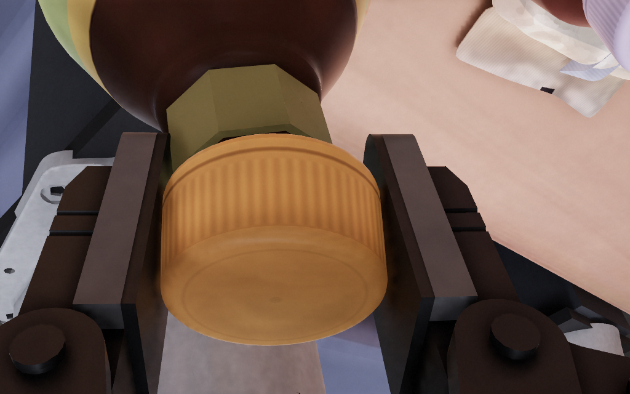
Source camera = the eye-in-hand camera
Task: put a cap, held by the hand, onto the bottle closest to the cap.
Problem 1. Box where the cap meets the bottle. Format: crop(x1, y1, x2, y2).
crop(90, 30, 400, 340)
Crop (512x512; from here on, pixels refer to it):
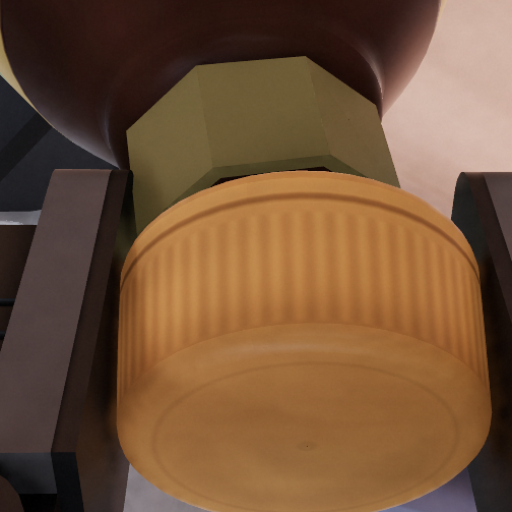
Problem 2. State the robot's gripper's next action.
Tilt the cap's back end 8 degrees right, pivoting on its leading end. Shift the cap 1.8 mm left and 2.3 mm to the far side. Then slide it straight on.
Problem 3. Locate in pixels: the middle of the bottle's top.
[274, 252]
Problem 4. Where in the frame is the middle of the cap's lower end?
[301, 285]
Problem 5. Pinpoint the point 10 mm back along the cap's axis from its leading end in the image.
[304, 379]
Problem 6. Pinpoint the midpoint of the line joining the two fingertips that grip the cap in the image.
[298, 288]
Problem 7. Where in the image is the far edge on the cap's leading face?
[319, 379]
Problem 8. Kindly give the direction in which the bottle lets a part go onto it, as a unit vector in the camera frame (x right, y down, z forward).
[-0.21, -0.78, 0.59]
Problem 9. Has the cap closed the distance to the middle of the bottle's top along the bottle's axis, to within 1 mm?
No
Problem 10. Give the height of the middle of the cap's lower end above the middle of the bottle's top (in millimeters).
6.1
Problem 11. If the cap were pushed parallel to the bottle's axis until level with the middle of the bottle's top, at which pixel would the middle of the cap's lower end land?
[290, 233]
